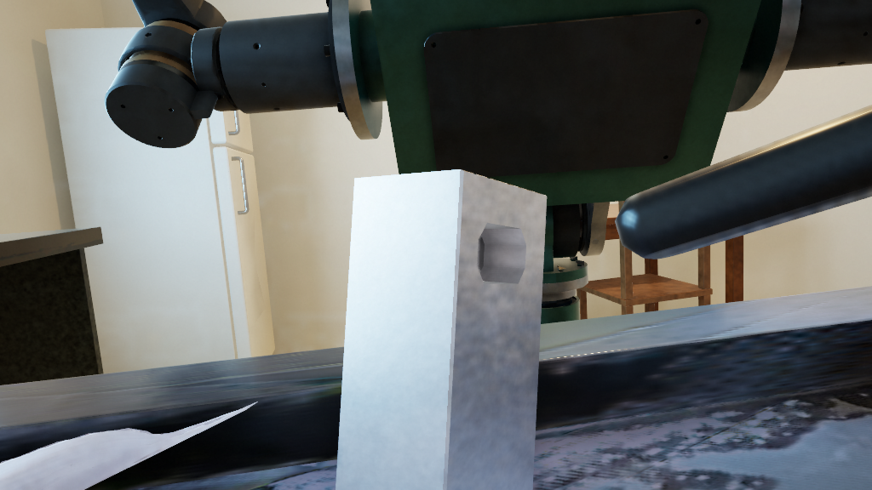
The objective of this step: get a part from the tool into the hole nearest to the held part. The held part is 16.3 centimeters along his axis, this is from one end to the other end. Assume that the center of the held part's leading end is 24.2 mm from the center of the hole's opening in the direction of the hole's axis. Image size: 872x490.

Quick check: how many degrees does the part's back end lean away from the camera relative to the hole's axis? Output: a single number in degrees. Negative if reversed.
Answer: -2
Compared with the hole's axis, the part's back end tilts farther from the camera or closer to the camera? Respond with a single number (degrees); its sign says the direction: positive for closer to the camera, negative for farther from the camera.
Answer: +2
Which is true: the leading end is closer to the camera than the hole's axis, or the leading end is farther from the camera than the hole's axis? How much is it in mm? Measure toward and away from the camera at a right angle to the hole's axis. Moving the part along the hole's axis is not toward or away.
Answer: 3 mm farther
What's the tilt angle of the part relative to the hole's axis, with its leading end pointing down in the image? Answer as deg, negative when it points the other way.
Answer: +20
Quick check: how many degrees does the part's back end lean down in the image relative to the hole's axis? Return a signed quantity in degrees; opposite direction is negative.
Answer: -20
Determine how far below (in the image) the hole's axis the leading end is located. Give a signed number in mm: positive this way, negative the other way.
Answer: -4
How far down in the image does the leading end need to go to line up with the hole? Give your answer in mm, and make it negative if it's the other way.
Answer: +4
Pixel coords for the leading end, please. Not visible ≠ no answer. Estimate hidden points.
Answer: x=626, y=235
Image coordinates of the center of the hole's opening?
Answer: x=503, y=254
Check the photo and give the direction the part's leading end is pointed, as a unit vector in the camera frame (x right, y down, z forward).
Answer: [-0.73, 0.31, 0.61]
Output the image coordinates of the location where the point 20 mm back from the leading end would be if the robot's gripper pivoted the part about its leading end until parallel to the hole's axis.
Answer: x=752, y=237
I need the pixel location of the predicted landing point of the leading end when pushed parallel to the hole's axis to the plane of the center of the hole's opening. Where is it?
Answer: x=512, y=234
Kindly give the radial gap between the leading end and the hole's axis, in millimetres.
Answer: 6
